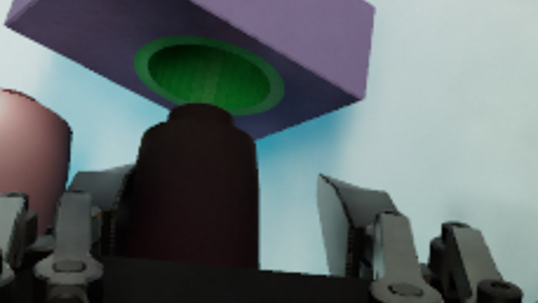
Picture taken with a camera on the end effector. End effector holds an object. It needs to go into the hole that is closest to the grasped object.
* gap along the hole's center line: 12.2 mm
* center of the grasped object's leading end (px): [201, 116]
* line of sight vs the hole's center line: 61.5 deg
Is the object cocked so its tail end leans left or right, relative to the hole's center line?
right
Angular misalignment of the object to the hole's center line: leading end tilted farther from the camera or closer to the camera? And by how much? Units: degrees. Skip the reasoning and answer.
1.2 deg farther
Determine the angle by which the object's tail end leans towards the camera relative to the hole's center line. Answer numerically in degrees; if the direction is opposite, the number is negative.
1.2
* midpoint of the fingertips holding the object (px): [229, 178]
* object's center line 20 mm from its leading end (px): [196, 182]
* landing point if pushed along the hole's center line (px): [209, 79]
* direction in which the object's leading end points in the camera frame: [0.07, -0.83, 0.55]
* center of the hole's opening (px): [208, 78]
